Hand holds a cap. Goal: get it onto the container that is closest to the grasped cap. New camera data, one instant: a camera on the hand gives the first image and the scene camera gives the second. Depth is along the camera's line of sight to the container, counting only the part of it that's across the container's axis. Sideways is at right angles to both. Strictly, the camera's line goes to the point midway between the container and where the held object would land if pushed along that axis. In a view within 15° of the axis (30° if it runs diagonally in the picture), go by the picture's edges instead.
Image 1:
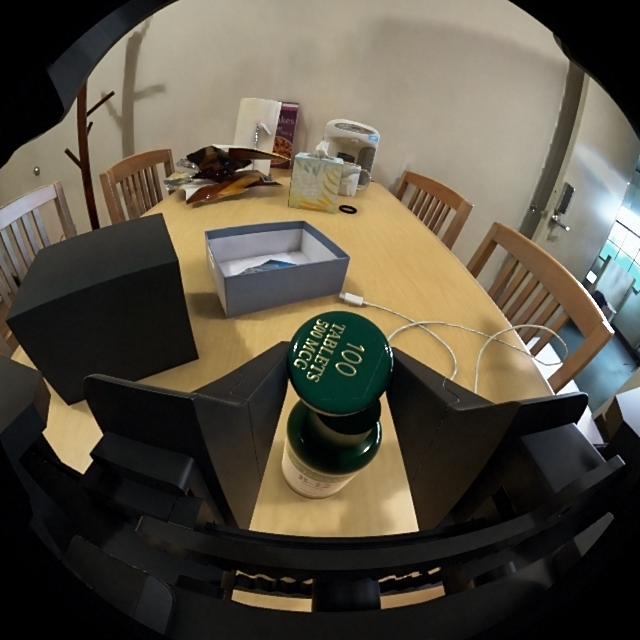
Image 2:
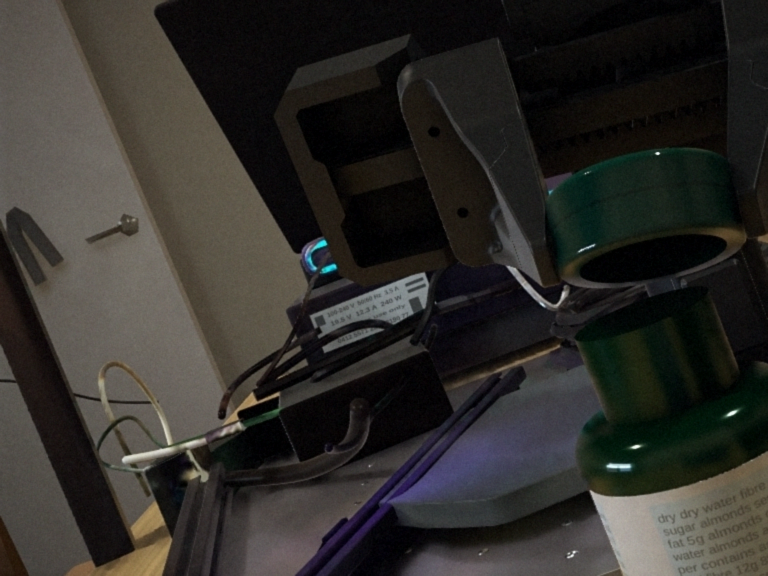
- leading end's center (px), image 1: [337, 369]
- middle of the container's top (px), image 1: [348, 403]
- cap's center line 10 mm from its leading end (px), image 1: [339, 364]
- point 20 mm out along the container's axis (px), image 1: [360, 377]
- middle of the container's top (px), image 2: [640, 313]
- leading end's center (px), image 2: [652, 259]
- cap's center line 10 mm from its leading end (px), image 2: [643, 215]
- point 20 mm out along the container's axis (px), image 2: [607, 229]
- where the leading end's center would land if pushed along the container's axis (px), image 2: [672, 311]
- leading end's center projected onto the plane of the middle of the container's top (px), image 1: [331, 385]
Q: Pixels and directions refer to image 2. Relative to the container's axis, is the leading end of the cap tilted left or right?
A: left
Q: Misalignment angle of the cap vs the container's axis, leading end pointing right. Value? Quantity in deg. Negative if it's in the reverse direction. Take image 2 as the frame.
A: -9
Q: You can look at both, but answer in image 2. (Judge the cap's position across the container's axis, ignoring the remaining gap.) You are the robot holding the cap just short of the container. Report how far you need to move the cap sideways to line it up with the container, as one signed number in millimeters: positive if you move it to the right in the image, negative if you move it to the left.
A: -6.5 mm
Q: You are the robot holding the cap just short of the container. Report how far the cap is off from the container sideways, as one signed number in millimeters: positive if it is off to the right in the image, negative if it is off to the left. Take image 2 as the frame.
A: +6.5 mm
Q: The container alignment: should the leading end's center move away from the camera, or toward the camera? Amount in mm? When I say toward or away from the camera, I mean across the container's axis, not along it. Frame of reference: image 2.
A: 9.6 mm away
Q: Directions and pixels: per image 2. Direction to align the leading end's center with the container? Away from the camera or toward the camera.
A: away
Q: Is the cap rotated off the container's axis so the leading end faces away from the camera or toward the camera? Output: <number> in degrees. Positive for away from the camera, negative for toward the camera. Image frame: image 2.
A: -24
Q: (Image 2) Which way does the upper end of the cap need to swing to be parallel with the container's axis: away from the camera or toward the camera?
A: toward
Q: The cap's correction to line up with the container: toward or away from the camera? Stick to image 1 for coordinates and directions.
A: Toward
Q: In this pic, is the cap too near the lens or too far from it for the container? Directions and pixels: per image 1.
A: Too far
